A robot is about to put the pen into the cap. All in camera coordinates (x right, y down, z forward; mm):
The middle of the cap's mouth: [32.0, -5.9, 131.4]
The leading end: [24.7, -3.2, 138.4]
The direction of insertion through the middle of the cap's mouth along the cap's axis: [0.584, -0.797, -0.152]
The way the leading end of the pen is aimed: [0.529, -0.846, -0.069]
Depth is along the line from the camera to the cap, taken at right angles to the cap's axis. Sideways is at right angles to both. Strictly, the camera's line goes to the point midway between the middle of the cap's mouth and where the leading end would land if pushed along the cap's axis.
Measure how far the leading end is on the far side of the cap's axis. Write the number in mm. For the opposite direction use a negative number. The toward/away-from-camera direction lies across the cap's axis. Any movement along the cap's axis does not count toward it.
5.3

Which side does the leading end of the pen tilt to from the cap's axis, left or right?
left

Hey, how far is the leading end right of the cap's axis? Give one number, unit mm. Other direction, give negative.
-5.1

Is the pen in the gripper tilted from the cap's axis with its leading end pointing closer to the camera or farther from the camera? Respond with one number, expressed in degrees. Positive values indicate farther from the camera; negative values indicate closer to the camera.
4
